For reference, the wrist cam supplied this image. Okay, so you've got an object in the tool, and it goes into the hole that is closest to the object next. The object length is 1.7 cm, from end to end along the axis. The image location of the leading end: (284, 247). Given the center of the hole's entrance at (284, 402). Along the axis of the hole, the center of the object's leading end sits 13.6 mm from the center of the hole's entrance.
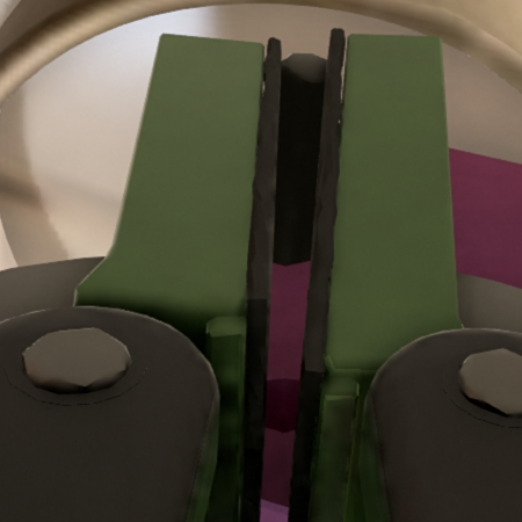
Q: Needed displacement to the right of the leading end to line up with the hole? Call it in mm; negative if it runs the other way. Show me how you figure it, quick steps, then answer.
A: Leading end at (284, 247), hole at (284, 402)
Gap along the axis ≈ 13.6 mm
Pushed straight in, it lands at (283, 372)
Its miss has a component of 1.2 px to the left
Scale that way ≈ 11.42 px/mm
Offset = 1.2 / 11.42 = 0.1 mm
So: 0.1
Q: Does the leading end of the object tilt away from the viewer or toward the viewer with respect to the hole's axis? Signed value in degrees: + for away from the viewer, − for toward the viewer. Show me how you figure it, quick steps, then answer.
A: Leading end at (284, 247)
10 mm back along its center line: (299, 142)
If it were straight, that would be at (285, 141)
The difference has a component of 0.1 px away from the viewer
At about 6.53 px/mm, that's 0.1 / 6.53 = 0.0 mm
Its tail end leans asin(0.0 / 10) = 0° that way
So: 0
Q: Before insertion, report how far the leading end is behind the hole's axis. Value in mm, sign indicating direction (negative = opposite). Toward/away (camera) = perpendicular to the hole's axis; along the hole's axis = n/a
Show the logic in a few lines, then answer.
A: Leading end at (284, 247), hole at (284, 402)
Gap along the axis ≈ 13.6 mm
Pushed straight in, it lands at (283, 372)
Its miss has a component of 30.2 px away from the viewer
Scale that way ≈ 7.68 px/mm
Offset = 30.2 / 7.68 = 3.9 mm
So: 3.9
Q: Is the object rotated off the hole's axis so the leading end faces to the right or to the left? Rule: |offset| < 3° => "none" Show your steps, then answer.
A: Leading end at (284, 247)
10 mm back along its center line: (299, 142)
If it were straight, that would be at (285, 141)
The difference has a component of 13.8 px to the right
At about 13.0 px/mm, that's 13.8 / 13.0 = 1.1 mm
Its tail end leans asin(1.1 / 10) = 6° that way, so its leading end points to the left
So: Left
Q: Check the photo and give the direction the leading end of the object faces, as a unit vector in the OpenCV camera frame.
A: [-0.17, 0.80, 0.58]
